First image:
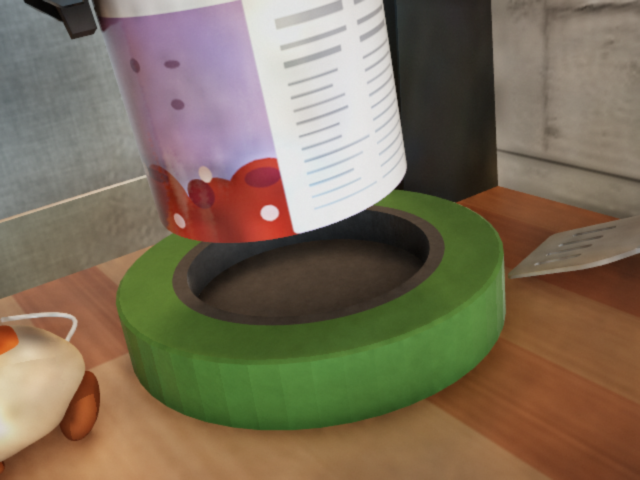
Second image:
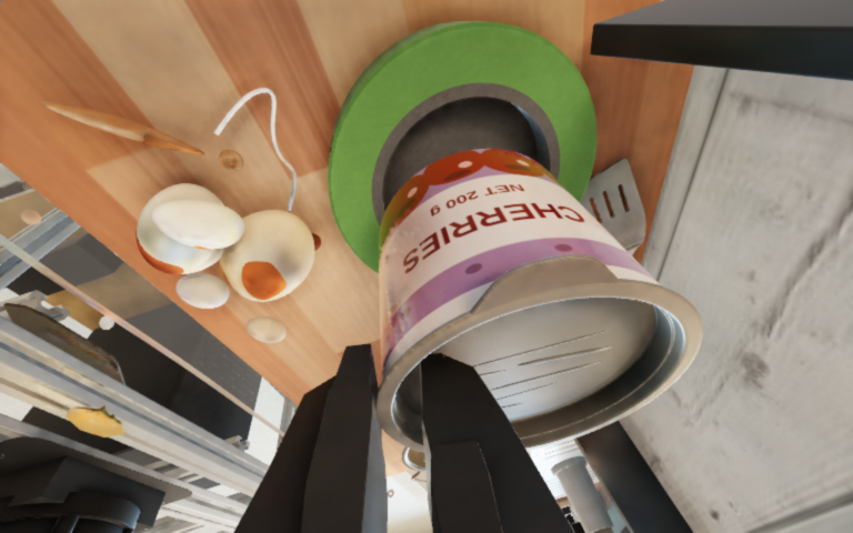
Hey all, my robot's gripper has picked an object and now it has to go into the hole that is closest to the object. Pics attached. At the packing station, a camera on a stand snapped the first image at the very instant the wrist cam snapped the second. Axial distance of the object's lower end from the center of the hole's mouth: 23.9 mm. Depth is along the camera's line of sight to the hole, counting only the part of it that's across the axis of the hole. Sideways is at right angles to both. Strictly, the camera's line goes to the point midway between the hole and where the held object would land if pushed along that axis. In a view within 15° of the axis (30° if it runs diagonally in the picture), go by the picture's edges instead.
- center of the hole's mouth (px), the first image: (307, 254)
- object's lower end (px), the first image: (282, 183)
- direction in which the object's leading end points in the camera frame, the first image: [0.19, 0.88, 0.44]
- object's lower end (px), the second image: (472, 241)
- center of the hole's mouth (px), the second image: (468, 192)
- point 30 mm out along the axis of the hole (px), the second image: (497, 234)
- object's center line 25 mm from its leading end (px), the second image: (493, 294)
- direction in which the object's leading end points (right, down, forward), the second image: [-0.12, -0.65, 0.75]
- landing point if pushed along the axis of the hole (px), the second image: (453, 208)
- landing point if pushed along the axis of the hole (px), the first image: (295, 268)
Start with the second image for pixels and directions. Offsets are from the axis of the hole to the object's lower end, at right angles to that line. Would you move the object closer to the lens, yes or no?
Yes
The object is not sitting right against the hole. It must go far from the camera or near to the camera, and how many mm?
Near to the camera, by 2.3 mm.
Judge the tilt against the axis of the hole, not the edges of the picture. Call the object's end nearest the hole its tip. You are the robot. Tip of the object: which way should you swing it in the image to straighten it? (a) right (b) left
b
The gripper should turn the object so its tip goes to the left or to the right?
So the tip goes to the left.
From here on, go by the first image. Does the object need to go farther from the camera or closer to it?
Farther from the camera, by 7.3 mm.
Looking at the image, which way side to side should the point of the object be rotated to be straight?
Left
